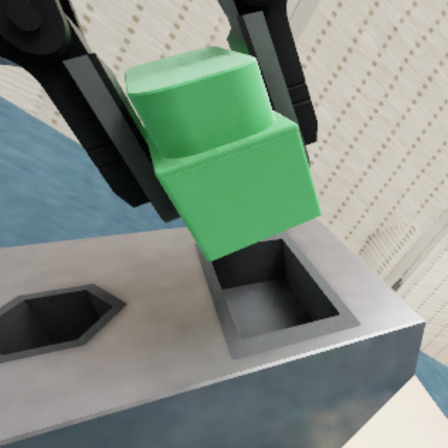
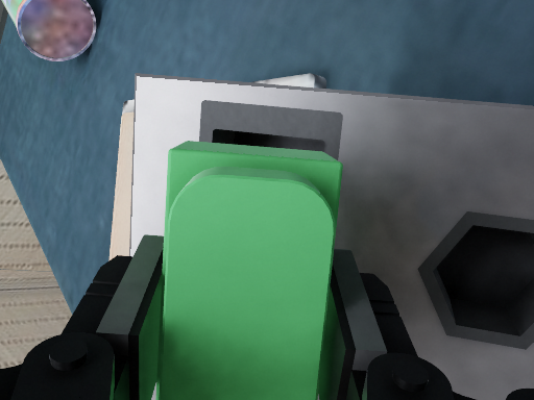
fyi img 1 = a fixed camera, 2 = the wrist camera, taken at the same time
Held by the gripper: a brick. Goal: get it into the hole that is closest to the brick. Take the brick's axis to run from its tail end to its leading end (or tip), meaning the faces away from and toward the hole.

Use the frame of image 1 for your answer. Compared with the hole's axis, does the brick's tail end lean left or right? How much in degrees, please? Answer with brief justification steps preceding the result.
Leading end at [239, 196]
30 mm back along its center line: [190, 87]
If it were straight, that would be at [222, 83]
The difference has a component of 32.6 px left
At about 4.1 px/mm, that's 32.6 / 4.1 = 8.0 mm
Its tail end leans asin(8.0 / 30) = 15° that way, so its leading end points right
=> 15° left
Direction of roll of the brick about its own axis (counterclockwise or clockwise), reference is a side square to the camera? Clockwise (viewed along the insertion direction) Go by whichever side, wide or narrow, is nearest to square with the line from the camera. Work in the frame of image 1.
counterclockwise
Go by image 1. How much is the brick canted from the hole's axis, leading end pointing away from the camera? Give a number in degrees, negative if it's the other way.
5
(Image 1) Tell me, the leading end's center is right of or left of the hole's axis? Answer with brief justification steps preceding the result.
Leading end at [239, 196], hole at [265, 278]
Gap along the axis ≈ 31.5 mm
Pushed straight in, it lands at [252, 280]
Its miss has a component of 14.1 px left
Scale that way ≈ 2.75 px/mm
Offset = 14.1 / 2.75 = 5.1 mm
=> left
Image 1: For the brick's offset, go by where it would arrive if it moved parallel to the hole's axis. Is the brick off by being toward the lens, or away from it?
Toward the lens, 1.0 mm.
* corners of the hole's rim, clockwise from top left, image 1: [206, 249], [282, 238], [340, 314], [240, 339]
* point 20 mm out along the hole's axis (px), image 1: [259, 228]
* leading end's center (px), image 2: [244, 281]
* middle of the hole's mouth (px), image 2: [258, 244]
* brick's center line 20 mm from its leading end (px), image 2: [243, 315]
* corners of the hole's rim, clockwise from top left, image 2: [212, 128], [325, 140], [302, 355], [199, 335]
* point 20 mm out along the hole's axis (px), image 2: [238, 264]
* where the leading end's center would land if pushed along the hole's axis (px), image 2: [275, 246]
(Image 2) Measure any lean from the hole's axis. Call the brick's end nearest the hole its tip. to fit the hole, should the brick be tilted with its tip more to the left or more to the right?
right
